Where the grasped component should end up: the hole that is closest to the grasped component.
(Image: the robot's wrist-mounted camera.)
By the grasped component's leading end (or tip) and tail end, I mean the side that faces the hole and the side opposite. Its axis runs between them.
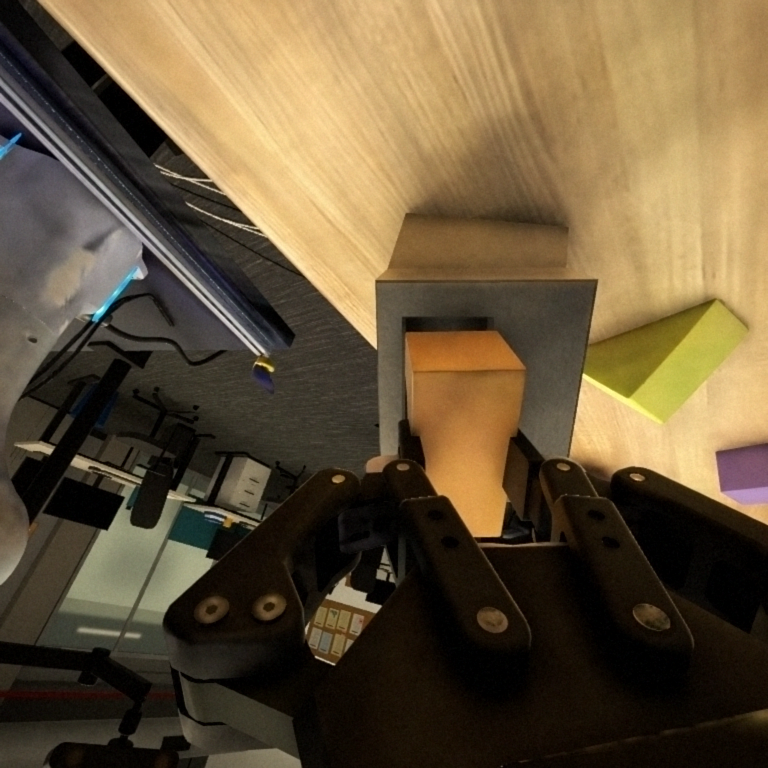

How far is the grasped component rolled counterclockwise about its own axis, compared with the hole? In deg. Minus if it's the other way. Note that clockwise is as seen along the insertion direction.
-1

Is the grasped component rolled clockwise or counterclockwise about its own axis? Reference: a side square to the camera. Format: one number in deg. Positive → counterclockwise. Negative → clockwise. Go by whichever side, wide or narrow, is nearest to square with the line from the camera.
-17

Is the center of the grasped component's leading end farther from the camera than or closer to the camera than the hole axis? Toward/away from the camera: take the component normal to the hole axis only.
Farther

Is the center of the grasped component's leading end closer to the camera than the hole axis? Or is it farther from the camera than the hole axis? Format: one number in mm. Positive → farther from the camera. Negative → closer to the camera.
2

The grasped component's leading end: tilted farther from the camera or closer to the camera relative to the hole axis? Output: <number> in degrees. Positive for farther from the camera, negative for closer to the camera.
-6

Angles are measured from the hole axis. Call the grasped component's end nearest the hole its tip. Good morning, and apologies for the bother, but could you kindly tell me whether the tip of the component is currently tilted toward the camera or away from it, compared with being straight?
Toward

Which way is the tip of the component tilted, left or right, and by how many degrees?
Left, 7 degrees
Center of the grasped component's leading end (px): [445, 410]
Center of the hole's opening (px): [444, 399]
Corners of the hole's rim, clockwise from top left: [401, 316], [494, 316], [482, 473], [401, 469]
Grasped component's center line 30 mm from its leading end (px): [457, 450]
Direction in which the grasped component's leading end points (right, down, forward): [-0.02, -0.45, 0.89]
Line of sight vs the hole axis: 23°
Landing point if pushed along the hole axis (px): [445, 403]
